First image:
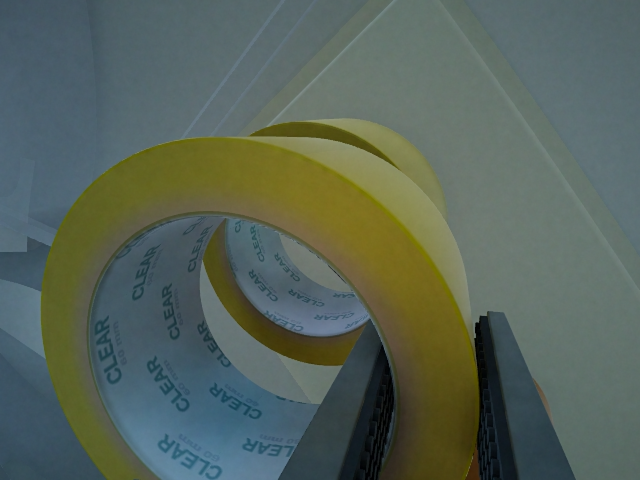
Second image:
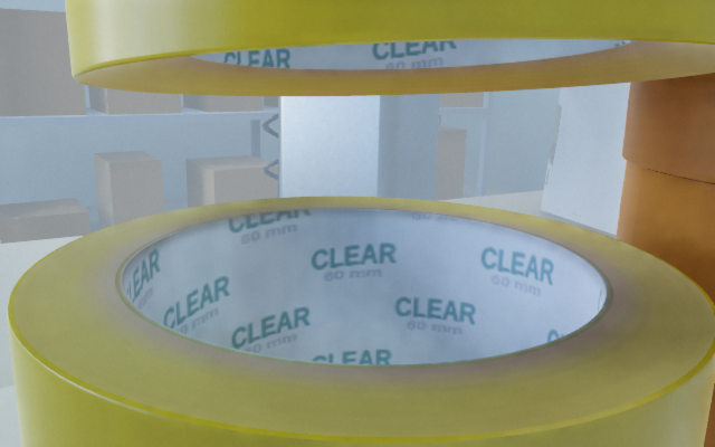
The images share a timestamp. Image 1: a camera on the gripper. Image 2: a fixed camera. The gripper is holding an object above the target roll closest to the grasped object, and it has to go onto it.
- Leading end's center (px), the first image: (304, 296)
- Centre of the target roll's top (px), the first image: (303, 253)
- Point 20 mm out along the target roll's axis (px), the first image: (284, 267)
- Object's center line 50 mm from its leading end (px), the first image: (245, 361)
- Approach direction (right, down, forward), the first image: [0.37, -0.28, 0.89]
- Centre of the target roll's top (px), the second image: (363, 259)
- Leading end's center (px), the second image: (407, 81)
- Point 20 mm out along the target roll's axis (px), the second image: (367, 152)
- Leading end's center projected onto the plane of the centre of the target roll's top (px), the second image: (400, 240)
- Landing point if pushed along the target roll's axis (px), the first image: (333, 268)

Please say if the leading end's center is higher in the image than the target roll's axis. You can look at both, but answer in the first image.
No

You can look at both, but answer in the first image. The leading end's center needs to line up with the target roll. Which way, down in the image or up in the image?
Up

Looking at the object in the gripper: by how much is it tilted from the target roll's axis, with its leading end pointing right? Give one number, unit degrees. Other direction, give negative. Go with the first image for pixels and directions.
-5

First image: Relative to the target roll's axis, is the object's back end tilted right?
Yes

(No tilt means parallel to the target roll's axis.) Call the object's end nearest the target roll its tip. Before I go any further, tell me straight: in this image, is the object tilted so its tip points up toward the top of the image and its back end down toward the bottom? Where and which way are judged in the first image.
No

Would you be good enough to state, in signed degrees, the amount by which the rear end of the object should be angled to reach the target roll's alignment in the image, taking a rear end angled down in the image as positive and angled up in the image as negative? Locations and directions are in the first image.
+4°

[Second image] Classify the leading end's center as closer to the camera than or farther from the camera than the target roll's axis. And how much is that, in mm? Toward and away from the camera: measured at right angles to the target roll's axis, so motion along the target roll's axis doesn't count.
Farther, 14 mm

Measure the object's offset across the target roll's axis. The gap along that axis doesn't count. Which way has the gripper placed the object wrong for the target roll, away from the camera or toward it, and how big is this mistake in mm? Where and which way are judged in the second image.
Away from the camera, 14 mm.
